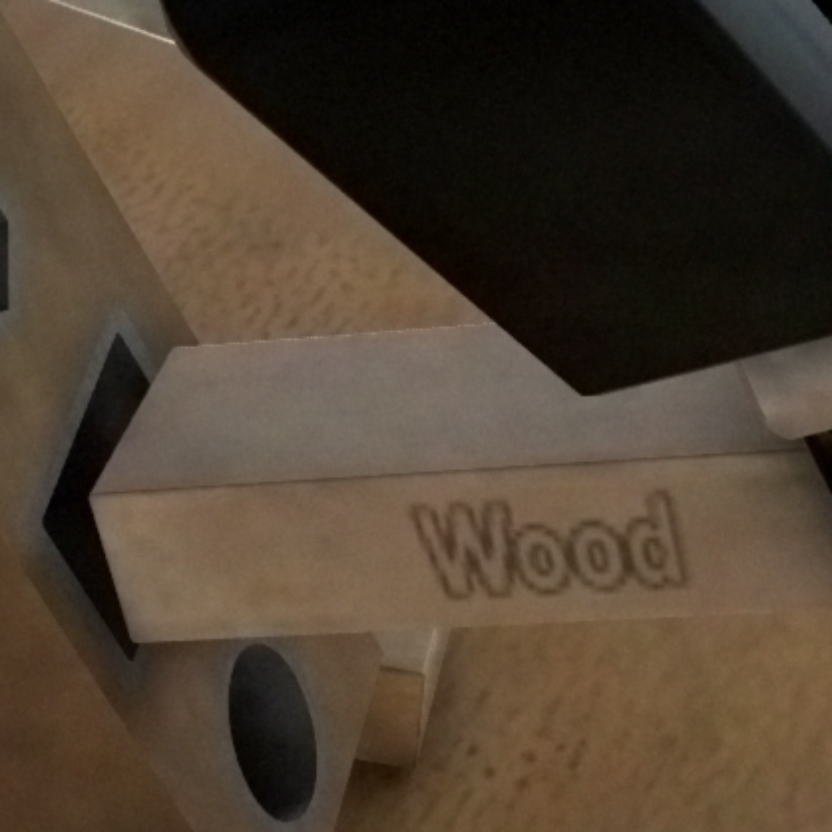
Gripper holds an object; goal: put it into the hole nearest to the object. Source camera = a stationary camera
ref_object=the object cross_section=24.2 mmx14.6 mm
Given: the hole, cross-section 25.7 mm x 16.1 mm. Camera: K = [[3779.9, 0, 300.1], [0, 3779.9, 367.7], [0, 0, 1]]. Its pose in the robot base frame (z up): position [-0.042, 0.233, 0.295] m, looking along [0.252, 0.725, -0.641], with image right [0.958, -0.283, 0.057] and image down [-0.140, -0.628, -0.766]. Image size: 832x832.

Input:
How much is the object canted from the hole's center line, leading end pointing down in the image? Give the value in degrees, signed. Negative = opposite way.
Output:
-9.7
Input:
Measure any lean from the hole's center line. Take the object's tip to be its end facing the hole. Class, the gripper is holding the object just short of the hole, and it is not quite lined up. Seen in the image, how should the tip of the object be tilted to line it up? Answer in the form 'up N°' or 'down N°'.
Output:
down 9.7°
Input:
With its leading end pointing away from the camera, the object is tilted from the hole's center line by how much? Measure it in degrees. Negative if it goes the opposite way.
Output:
-5.6
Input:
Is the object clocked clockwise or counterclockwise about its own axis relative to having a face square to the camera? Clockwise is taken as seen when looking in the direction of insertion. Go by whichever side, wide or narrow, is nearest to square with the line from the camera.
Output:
counterclockwise
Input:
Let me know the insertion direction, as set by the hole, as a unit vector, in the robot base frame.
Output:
[-0.76, 0.41, -0.50]
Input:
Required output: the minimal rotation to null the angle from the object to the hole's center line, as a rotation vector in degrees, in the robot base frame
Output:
[-6, -10, 1]
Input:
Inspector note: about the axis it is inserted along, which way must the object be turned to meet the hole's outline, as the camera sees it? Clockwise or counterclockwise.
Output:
counterclockwise
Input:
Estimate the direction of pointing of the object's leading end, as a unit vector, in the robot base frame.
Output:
[-0.83, 0.46, -0.32]
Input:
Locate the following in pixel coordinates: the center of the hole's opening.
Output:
[124, 494]
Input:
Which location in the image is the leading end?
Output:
[150, 492]
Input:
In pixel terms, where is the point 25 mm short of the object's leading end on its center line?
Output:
[432, 475]
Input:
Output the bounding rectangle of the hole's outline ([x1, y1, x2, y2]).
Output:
[40, 329, 201, 664]
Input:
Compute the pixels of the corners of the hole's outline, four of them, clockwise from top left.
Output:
[117, 329], [201, 467], [131, 664], [40, 523]
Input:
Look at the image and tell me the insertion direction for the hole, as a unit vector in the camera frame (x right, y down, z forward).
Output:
[-0.88, 0.23, 0.42]
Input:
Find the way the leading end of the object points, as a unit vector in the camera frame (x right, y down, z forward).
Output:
[-0.94, 0.07, 0.33]
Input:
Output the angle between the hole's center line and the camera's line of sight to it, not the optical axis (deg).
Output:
61.8
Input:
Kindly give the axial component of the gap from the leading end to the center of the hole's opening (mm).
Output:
2.7
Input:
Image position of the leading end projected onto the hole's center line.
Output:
[152, 487]
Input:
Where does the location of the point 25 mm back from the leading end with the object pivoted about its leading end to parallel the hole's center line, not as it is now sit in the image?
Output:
[413, 427]
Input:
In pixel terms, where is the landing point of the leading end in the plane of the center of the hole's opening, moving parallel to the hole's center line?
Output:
[123, 499]
